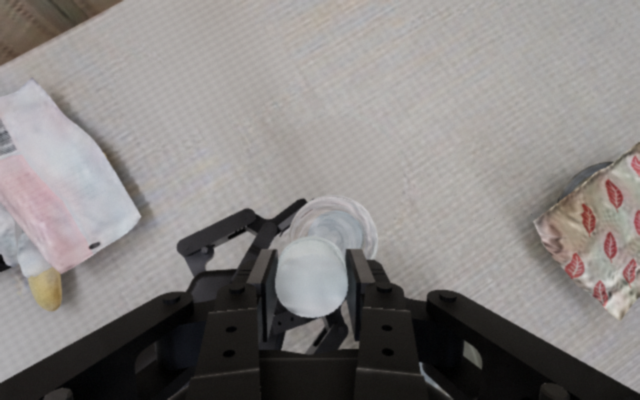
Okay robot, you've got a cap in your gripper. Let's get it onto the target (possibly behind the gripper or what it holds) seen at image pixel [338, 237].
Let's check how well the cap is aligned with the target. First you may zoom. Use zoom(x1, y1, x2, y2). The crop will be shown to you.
zoom(220, 160, 400, 340)
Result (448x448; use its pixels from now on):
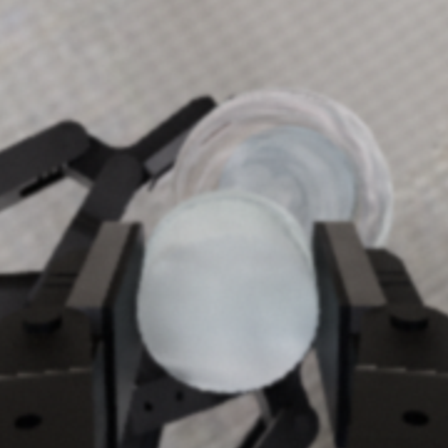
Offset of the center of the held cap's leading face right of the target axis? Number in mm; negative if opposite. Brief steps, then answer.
Leading end at (228, 269), target at (293, 193)
Gap along the axis ≈ 21.1 mm
Pushed straight on, it lands at (228, 263)
Its miss has a component of 65.5 px left
Scale that way ≈ 4.9 px/mm
Offset = 65.5 / 4.9 = 13.4 mm
Answer: -13.4
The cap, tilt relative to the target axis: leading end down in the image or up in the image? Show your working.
Leading end at (228, 269)
10 mm back along its center line: (227, 297)
If it were straight, that would be at (228, 272)
The difference has a component of 25.2 px down in the image
At about 6.06 px/mm, that's 25.2 / 6.06 = 4.2 mm
Its tail end leans asin(4.2 / 10) = 25° that way, so its leading end points up in the image
Answer: Up
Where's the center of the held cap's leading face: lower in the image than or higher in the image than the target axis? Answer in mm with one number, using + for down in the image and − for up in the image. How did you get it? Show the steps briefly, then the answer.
Leading end at (228, 269), target at (293, 193)
Gap along the axis ≈ 21.1 mm
Pushed straight on, it lands at (228, 263)
Its miss has a component of 69.3 px down in the image
Scale that way ≈ 4.95 px/mm
Offset = 69.3 / 4.95 = 14.0 mm
Answer: 14.0
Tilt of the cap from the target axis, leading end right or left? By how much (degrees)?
Right, 1°
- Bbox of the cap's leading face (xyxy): [144, 189, 313, 344]
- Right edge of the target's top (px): (354, 193)
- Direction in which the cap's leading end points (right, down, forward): [0.00, -0.29, 0.96]
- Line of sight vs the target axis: 5°
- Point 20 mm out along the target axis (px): (302, 190)
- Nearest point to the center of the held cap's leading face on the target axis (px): (302, 190)
